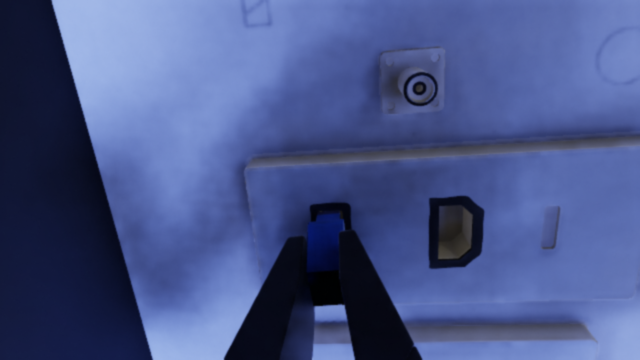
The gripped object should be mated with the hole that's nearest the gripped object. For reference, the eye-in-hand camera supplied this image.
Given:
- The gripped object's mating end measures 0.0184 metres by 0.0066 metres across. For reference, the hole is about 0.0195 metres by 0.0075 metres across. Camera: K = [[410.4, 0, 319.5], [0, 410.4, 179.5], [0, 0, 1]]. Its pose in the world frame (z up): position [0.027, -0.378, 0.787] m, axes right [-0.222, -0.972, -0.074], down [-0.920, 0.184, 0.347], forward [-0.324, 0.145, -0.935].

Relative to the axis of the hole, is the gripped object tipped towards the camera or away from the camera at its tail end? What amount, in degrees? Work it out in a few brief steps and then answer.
If it were straight, the gripped object would be seen about 29° from end-on
It's seen about 28° from end-on
Its tail end leans 29 - 28 = 1° towards the camera, so its leading end points away from the camera
Answer: towards, 1°
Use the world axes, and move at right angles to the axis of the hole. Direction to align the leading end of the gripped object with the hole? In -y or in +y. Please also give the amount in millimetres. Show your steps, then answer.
Move right ≈ 0.0 mm, along [-0.29, -0.96, 0.00]
Move away from the camera ≈ 1.9 mm, along [-0.96, 0.29, 0.00]
y: 0.0 × -0.96 + 1.9 × 0.29 = 0.6 mm
Answer: +y, 0.6 mm
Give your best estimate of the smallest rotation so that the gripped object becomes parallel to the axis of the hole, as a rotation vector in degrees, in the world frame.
[0, -1, 0]
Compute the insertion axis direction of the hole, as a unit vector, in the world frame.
[0.00, 0.00, -1.00]
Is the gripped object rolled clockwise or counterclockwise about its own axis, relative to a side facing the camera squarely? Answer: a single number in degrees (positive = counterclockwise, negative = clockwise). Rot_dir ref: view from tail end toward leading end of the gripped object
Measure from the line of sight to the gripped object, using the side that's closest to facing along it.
12
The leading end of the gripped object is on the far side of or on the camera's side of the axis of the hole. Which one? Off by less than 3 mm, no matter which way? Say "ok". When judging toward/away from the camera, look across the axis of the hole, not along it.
ok
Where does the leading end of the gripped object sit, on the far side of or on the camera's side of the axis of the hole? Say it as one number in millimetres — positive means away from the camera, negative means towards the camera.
-1.9
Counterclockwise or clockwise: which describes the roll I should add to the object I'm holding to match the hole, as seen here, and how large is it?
Clockwise, 3°.
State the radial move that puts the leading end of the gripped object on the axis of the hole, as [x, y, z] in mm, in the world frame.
[-1.8, 0.6, 0.0]
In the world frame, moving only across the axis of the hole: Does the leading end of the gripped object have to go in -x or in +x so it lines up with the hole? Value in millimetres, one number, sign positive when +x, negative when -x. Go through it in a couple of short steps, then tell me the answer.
Move right ≈ 0.0 mm, along [-0.29, -0.96, 0.00]
Move away from the camera ≈ 1.9 mm, along [-0.96, 0.29, 0.00]
x: 0.0 × -0.29 + 1.9 × -0.96 = -1.8 mm
Answer: -1.8
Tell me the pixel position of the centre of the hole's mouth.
(332, 239)
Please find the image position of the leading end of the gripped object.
(332, 239)
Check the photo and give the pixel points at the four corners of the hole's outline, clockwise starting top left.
(317, 211), (342, 210), (346, 266), (322, 266)
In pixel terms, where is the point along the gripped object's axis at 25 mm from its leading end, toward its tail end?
(328, 286)
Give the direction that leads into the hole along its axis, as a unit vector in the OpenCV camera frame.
[0.07, -0.35, 0.93]
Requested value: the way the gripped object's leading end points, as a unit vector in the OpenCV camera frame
[0.07, -0.33, 0.94]
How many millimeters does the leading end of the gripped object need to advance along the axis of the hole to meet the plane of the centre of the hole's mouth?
3.2 mm
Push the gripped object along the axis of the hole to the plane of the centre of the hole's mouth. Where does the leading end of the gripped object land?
(333, 234)
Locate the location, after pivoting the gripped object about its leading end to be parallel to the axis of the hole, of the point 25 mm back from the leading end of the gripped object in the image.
(328, 288)
